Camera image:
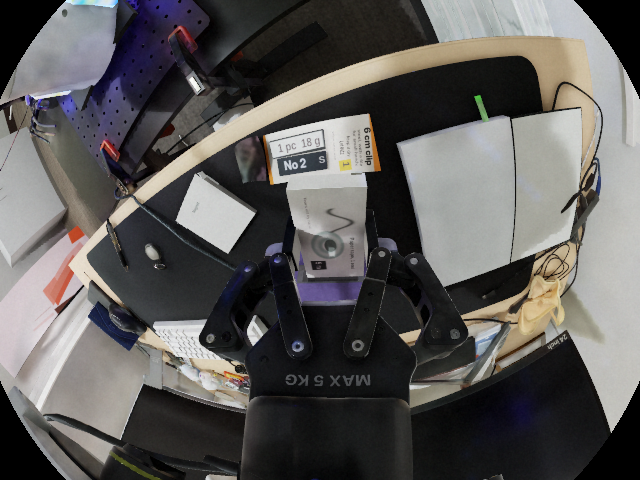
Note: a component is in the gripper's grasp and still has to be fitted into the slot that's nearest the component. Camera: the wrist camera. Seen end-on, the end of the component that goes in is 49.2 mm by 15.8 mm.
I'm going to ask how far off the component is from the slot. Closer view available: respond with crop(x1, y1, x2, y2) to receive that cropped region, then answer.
crop(270, 170, 440, 340)
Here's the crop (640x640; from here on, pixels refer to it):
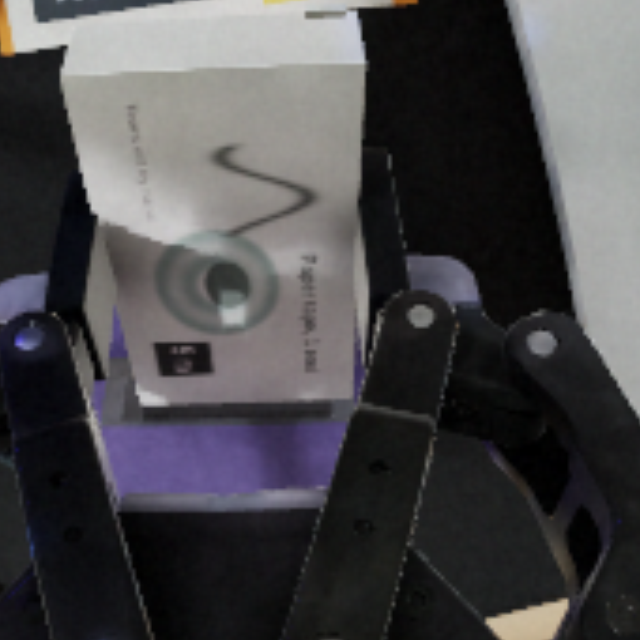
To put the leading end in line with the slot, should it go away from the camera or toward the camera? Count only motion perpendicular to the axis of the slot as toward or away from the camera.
Away
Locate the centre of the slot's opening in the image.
(227, 388)
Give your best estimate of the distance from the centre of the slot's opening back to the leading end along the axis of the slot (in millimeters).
7.1 mm
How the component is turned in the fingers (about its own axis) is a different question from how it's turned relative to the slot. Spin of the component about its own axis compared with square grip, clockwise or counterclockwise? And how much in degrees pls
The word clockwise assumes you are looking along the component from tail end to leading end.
0°
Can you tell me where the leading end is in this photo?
(246, 376)
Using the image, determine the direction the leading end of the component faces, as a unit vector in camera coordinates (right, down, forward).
[0.10, 0.68, 0.73]
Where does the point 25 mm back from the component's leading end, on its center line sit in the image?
(240, 308)
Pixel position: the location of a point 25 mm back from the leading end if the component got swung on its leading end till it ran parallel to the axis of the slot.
(238, 309)
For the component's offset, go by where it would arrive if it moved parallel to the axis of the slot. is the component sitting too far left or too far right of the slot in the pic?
too far right
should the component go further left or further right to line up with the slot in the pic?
further left
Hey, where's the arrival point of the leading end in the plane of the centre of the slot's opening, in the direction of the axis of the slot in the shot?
(248, 392)
